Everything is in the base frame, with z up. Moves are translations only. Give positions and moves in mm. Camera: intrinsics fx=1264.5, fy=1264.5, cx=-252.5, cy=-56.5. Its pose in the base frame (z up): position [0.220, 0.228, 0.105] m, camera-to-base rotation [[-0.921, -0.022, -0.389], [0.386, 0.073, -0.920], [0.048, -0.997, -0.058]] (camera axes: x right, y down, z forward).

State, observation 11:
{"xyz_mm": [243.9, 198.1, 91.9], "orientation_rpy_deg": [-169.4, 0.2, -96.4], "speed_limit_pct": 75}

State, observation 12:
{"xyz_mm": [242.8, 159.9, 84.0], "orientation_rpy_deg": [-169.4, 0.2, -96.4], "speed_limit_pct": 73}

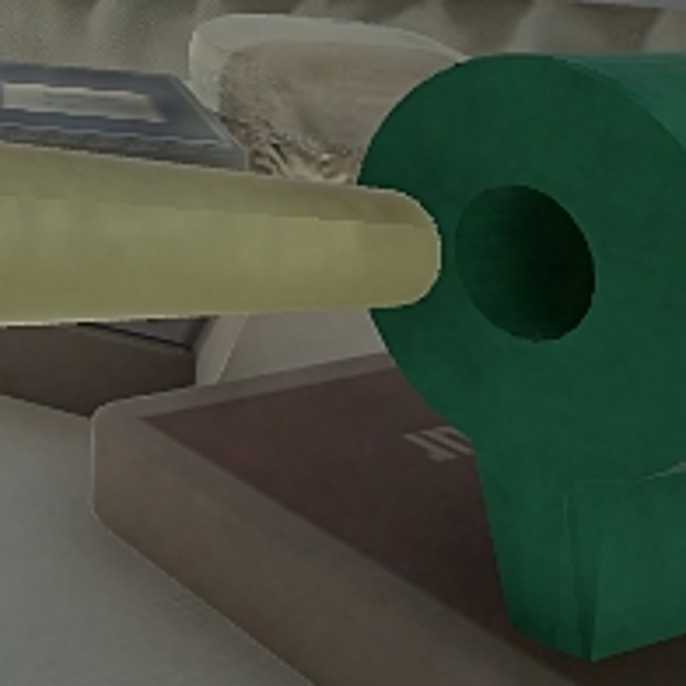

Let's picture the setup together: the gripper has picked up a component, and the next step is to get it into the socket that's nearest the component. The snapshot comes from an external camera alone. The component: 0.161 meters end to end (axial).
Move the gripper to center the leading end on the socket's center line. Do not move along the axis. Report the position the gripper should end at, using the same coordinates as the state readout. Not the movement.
[242.8, 159.0, 81.8]

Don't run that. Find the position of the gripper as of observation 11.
[243.9, 198.1, 91.9]

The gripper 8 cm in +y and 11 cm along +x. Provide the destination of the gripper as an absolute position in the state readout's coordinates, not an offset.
[352.8, 239.9, 84.0]
